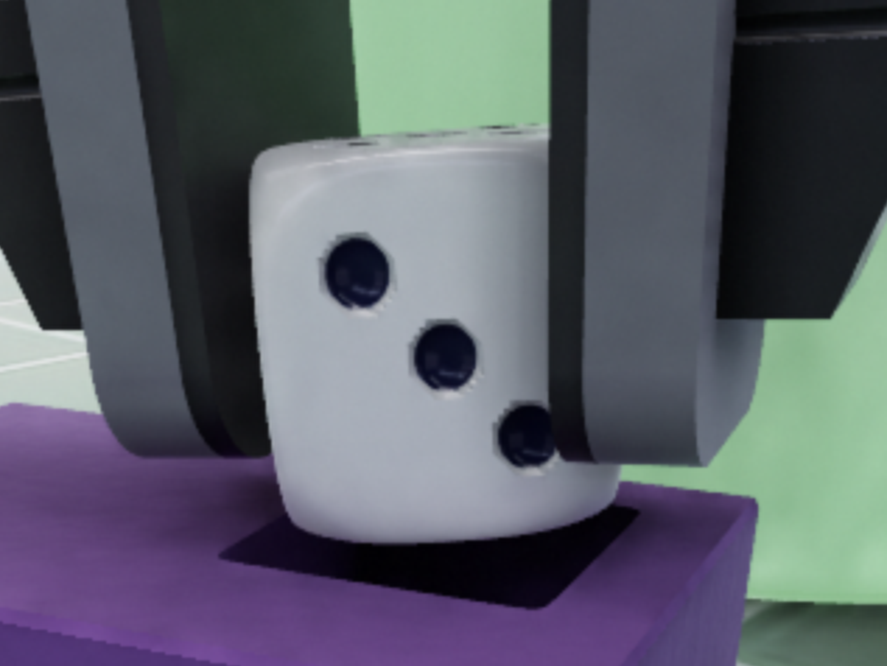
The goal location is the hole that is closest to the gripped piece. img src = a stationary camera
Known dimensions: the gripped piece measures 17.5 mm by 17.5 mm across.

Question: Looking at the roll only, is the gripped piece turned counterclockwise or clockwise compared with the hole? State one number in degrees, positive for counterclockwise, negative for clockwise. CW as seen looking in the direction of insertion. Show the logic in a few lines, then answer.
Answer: Across its bottom, its midline runs from (292, 512) to (609, 491)
Matched to the hole, that would run from (309, 495) to (603, 508)
So it's rolled about 24° counterclockwise
So: +24
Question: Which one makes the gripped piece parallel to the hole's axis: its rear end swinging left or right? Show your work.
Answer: Bottom at (450, 502)
10 mm back along its center line: (440, 303)
If it were straight, that would be at (455, 304)
The difference has a component of 15.5 px left
At about 19.56 px/mm, that's 15.5 / 19.56 = 0.8 mm
Its rear end leans asin(0.8 / 10) = 5° that way, so its bottom points right
So: right
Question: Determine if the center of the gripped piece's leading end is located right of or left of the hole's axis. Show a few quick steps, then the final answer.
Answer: Bottom at (450, 502), hole at (438, 532)
Gap along the axis ≈ 1.2 mm
Pushed straight in, it lands at (450, 524)
Its miss has a component of 10.9 px right
Scale that way ≈ 18.17 px/mm
Offset = 10.9 / 18.17 = 0.6 mm
So: right
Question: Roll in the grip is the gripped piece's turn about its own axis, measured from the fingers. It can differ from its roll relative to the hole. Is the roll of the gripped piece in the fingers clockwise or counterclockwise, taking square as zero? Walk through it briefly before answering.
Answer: Across its bottom, its midline runs from (292, 512) to (609, 491)
Square in the fingers, that would run from (305, 498) to (606, 506)
So it's rolled about 20° counterclockwise
So: counterclockwise
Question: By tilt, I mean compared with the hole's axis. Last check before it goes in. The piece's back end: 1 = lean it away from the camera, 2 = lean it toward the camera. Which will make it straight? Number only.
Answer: 2
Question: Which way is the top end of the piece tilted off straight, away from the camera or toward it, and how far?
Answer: Away from the camera, 2 degrees
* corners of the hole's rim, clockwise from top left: (209, 558), (358, 470), (645, 509), (542, 612)
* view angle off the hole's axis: 73°
